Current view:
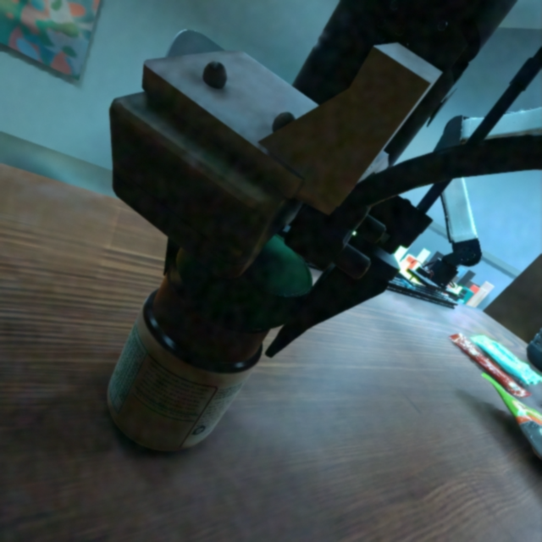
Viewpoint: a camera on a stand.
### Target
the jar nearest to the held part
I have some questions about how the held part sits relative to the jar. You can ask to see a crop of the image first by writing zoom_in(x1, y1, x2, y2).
zoom_in(100, 170, 320, 390)
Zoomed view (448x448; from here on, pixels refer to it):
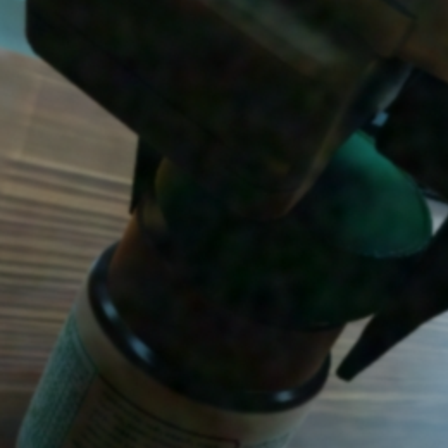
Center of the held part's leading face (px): [282, 222]
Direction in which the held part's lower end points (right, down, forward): [-0.49, 0.74, 0.46]
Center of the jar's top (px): [253, 249]

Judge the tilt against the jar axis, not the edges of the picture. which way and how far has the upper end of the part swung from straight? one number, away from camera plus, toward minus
-8°
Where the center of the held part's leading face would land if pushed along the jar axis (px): [272, 240]

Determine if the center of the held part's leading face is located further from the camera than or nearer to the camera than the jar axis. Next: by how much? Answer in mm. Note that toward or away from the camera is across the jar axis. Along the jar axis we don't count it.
Further, 9.6 mm
